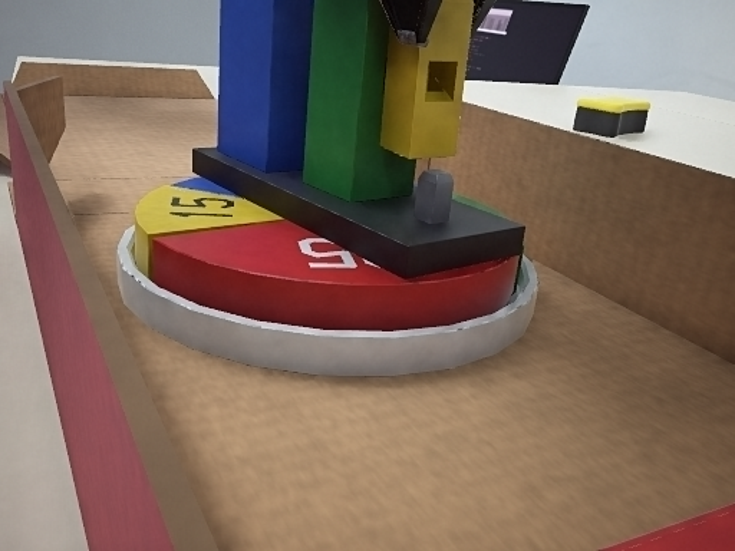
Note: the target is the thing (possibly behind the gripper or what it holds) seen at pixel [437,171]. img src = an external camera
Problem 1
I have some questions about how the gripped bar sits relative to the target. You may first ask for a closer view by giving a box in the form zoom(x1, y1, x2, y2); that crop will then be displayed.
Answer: zoom(310, 40, 520, 250)
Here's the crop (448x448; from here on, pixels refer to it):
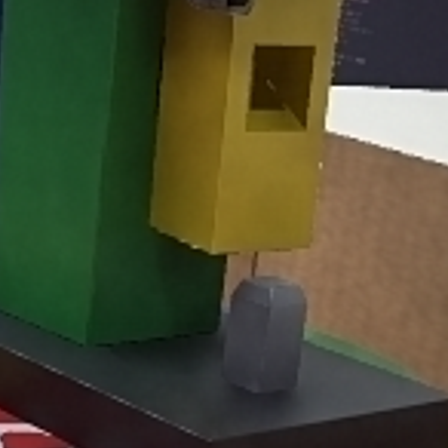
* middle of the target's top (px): (271, 281)
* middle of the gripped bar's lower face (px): (229, 238)
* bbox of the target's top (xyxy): [235, 273, 307, 288]
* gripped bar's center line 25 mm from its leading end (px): (251, 17)
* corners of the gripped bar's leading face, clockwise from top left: (148, 227), (245, 222), (312, 249), (210, 255)
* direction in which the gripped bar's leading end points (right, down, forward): [-0.07, 0.92, 0.38]
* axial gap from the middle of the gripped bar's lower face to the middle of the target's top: 2.9 mm
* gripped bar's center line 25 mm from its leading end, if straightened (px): (255, 17)

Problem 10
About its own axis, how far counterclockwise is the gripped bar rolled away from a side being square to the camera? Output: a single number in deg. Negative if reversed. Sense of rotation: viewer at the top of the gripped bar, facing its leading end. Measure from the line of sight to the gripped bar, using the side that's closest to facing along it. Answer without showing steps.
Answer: +34

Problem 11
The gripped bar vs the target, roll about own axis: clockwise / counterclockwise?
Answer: clockwise

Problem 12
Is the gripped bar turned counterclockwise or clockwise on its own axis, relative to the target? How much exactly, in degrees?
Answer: clockwise, 9 degrees

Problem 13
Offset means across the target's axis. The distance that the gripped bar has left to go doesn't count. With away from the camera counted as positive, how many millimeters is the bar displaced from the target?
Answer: 7.8 mm

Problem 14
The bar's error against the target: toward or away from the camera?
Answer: Away
